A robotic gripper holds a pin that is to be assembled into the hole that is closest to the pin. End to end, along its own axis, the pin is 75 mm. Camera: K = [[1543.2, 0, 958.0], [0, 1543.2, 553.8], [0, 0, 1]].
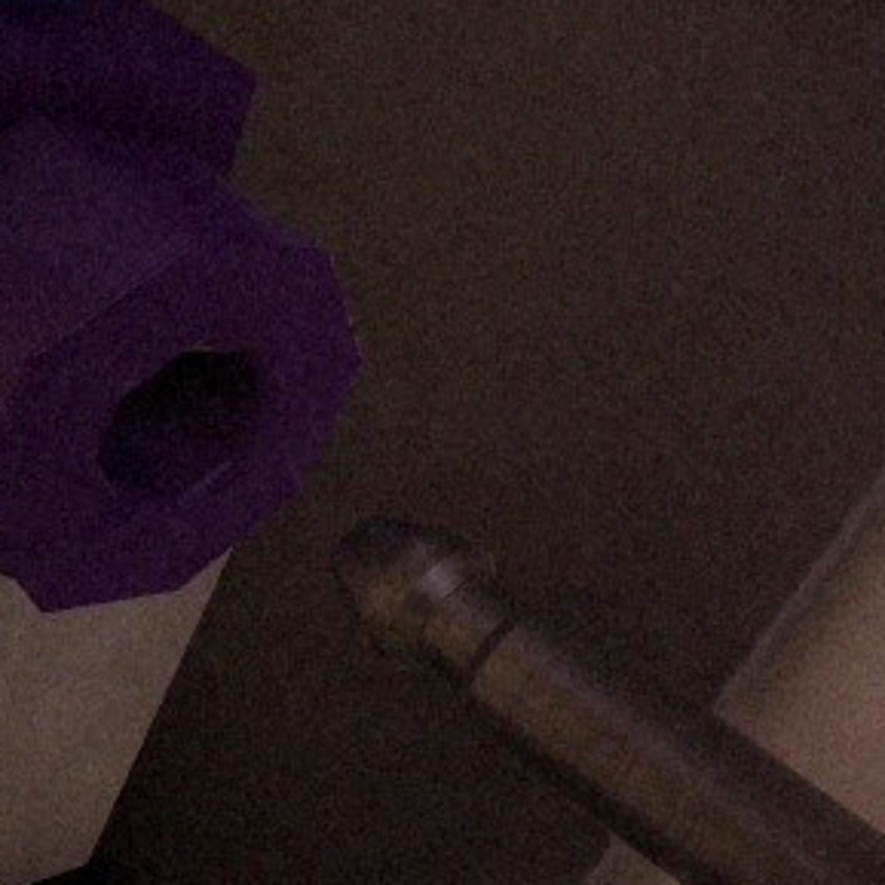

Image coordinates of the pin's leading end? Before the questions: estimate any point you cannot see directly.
(356, 546)
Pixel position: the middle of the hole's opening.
(184, 430)
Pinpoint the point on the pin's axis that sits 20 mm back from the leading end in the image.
(638, 753)
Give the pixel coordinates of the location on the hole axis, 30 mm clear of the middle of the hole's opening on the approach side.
(639, 759)
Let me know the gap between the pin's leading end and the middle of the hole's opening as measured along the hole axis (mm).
8.2
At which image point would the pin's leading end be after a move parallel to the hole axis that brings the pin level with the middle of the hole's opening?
(245, 466)
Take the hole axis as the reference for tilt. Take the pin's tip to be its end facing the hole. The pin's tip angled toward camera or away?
away
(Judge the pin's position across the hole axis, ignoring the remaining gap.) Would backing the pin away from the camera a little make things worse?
Yes
